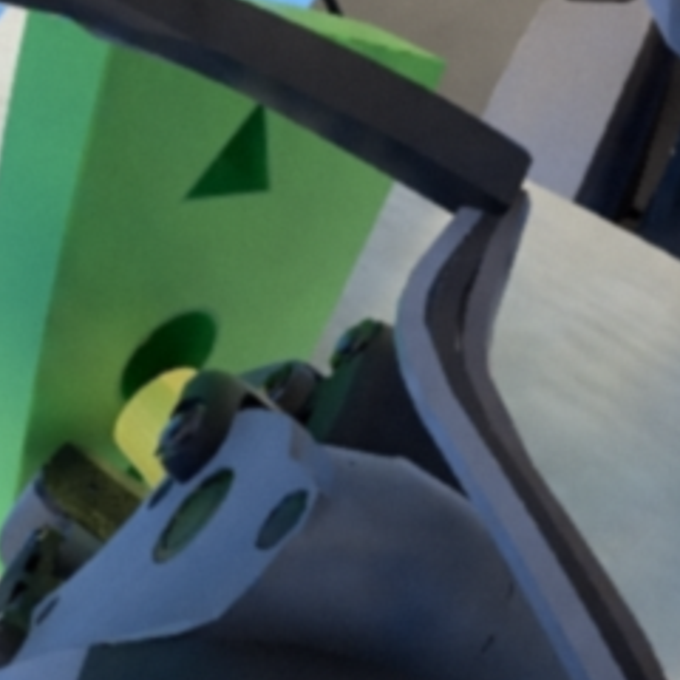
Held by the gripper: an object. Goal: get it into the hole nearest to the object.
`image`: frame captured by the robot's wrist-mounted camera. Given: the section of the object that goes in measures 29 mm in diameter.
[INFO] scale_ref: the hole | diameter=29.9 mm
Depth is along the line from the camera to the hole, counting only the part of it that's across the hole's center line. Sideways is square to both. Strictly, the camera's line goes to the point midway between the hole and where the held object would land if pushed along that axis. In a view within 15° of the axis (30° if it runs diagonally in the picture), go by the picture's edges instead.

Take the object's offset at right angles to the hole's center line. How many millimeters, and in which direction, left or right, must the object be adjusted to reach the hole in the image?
10.4 mm, right
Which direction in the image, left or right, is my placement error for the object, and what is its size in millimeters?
Left, 10.4 mm
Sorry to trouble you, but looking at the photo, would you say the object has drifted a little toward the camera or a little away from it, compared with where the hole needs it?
away
